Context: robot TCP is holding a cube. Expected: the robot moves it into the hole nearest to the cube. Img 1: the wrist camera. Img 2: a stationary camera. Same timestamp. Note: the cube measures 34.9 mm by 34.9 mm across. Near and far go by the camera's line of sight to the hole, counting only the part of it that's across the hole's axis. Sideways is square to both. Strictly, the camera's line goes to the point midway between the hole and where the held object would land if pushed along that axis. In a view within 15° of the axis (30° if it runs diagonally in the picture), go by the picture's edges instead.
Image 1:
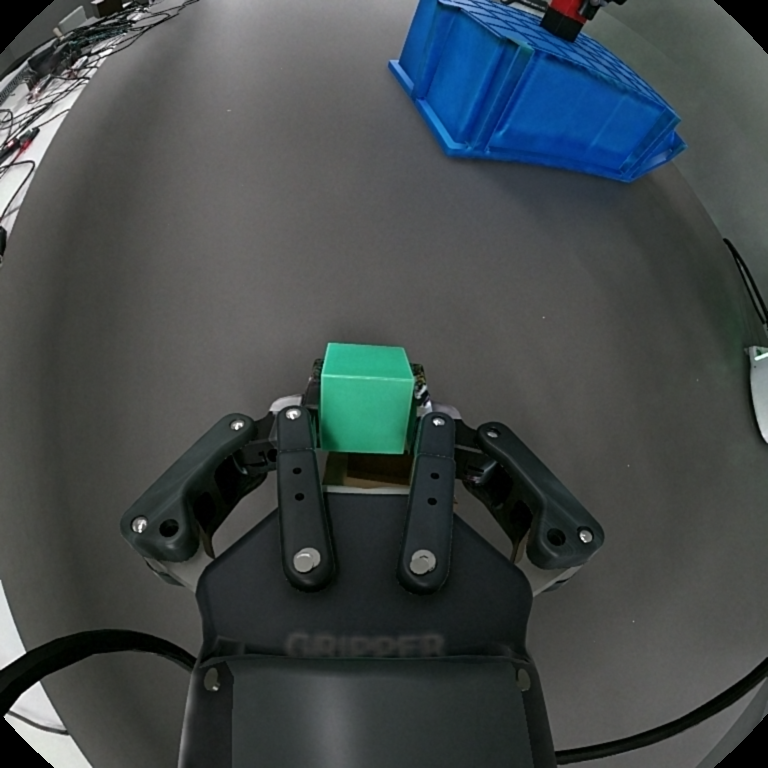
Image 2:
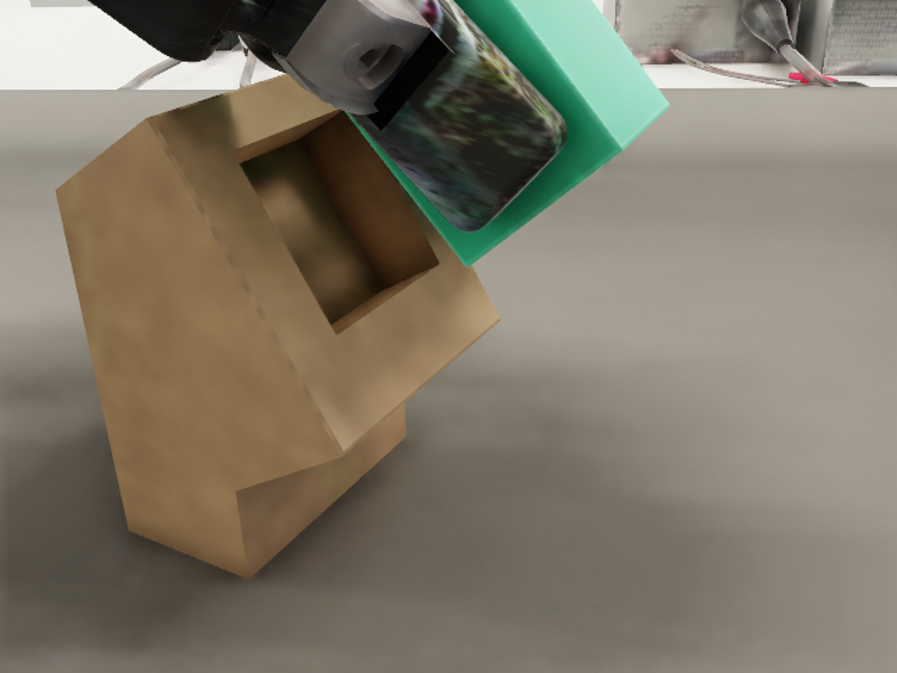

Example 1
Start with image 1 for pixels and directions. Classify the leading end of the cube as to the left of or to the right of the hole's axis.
Left
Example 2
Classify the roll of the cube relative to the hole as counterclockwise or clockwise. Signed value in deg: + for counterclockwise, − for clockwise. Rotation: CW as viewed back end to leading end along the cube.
2.1
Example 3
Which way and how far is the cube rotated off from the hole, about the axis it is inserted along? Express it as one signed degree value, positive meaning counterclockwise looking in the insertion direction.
+2.1°
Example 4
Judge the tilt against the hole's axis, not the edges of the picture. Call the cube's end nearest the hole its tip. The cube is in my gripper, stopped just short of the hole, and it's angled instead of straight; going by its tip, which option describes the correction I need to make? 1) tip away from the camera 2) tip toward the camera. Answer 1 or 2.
2
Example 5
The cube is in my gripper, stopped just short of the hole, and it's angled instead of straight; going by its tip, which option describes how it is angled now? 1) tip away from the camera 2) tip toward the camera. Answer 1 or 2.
1
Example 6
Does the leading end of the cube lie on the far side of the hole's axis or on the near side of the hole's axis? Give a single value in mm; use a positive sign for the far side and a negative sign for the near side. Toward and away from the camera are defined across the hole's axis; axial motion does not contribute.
-1.0
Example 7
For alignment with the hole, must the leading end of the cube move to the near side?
No
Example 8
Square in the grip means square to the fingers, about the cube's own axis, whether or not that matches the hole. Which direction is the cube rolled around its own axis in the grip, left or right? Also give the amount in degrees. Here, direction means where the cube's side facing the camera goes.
1.8° right
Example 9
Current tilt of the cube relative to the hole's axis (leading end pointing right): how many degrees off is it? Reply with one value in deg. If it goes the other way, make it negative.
5.0
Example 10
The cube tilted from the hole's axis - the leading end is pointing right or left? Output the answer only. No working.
Right
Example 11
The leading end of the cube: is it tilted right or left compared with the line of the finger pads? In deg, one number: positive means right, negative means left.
-2.5
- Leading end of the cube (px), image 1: (361, 429)
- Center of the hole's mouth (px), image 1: (385, 463)
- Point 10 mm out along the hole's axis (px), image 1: (389, 444)
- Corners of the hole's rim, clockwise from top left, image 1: (349, 441), (415, 451), (427, 487), (346, 476)
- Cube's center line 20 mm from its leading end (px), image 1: (364, 391)
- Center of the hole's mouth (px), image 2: (345, 212)
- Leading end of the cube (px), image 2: (444, 163)
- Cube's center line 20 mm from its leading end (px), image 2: (521, 97)
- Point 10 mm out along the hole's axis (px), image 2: (382, 191)
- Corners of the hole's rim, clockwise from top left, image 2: (232, 150), (353, 103), (440, 263), (336, 335)
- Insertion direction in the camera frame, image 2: [-0.73, 0.29, 0.62]
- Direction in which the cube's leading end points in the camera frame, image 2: [-0.68, 0.48, 0.55]
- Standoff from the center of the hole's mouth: 14.9 mm
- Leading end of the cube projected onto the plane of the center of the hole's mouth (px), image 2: (388, 193)
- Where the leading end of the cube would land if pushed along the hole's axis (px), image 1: (356, 458)
